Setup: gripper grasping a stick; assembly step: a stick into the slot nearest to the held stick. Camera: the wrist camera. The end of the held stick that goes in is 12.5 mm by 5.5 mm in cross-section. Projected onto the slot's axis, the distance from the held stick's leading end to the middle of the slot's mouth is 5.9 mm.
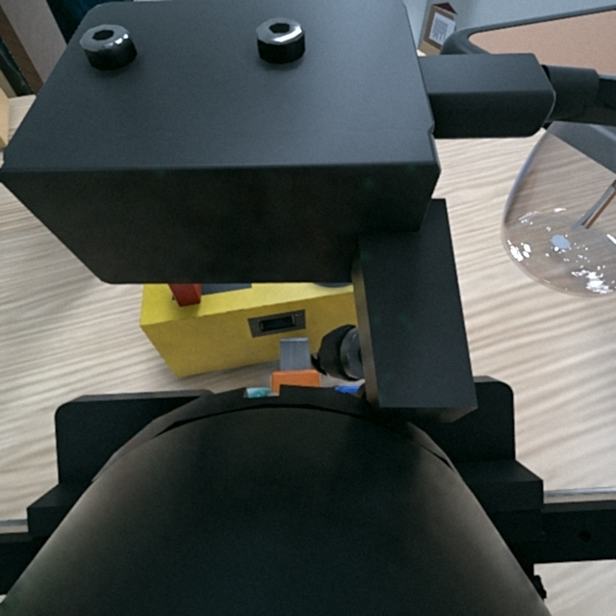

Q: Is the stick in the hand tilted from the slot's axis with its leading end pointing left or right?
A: right
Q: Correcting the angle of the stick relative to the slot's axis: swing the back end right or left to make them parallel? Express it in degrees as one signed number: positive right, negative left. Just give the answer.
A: 9
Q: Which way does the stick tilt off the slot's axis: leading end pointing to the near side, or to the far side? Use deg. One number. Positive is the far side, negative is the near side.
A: -20
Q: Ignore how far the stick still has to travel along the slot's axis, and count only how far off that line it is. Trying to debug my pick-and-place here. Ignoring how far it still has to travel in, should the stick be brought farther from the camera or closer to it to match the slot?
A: Closer
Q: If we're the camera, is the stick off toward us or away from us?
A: away from us
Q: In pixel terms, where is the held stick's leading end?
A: (294, 338)
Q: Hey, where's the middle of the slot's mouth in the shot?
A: (277, 323)
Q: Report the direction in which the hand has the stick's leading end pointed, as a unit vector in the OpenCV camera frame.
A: [-0.05, -0.96, 0.28]
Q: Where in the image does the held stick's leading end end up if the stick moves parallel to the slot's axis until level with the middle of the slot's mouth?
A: (291, 327)
